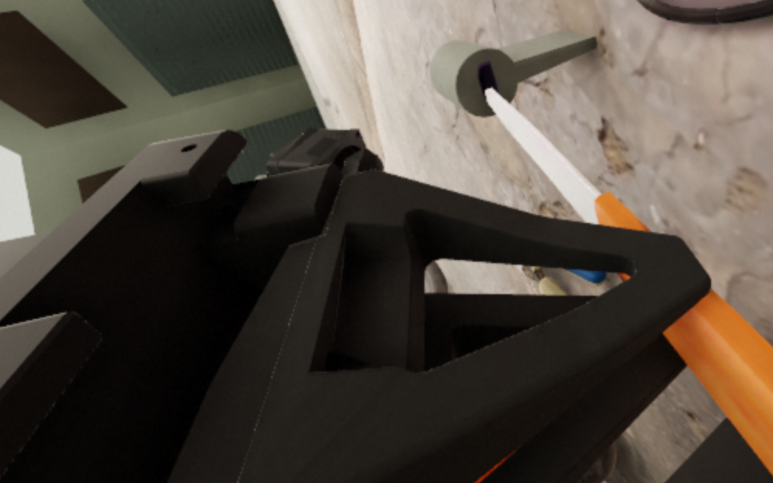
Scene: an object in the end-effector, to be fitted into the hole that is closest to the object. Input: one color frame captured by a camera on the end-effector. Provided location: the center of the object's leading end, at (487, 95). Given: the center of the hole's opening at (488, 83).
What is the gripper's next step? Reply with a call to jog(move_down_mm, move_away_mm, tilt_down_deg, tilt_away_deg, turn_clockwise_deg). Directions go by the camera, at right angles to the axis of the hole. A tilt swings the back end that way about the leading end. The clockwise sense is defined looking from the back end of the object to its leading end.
jog(-5.7, 4.7, -10, 3, 0)
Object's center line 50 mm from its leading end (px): (528, 141)
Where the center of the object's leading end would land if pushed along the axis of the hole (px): (476, 90)
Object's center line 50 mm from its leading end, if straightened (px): (544, 123)
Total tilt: 11 degrees
